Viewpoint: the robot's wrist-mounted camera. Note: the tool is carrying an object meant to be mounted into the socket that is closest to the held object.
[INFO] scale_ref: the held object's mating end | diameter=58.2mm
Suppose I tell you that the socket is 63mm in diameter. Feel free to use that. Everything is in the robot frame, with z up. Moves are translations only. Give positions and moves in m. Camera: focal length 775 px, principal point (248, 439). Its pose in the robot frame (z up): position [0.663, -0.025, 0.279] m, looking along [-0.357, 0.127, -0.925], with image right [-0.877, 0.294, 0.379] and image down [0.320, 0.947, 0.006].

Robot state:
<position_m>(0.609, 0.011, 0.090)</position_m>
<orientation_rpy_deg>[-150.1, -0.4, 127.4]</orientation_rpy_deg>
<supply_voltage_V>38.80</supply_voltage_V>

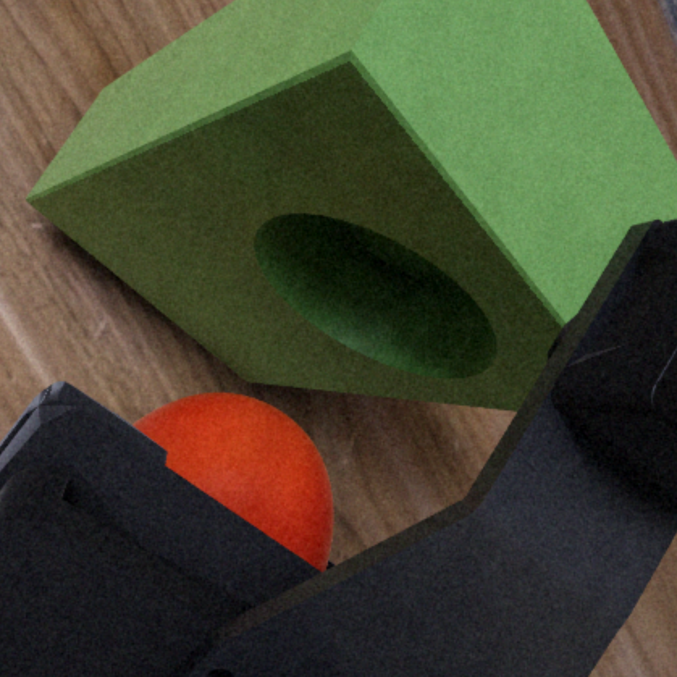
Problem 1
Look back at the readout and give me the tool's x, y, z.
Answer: (0.609, 0.011, 0.090)

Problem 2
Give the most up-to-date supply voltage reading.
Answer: 38.80 V
